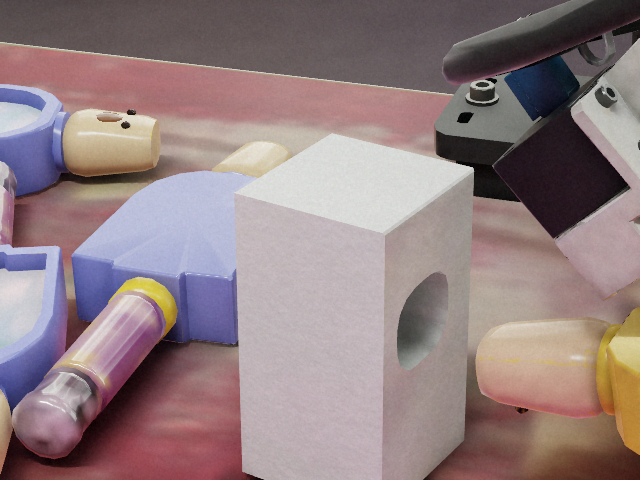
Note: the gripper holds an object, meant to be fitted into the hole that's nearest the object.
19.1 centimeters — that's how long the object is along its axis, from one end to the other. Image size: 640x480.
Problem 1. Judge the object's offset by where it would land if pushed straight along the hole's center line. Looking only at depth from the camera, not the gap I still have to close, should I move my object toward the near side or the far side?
Toward the near side.

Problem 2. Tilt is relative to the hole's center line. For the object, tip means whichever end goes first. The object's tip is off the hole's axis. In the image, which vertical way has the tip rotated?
Down

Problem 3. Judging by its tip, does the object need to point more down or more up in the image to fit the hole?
up

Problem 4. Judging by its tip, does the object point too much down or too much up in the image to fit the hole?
down

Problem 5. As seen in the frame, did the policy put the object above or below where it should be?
Below

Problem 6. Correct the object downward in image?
No
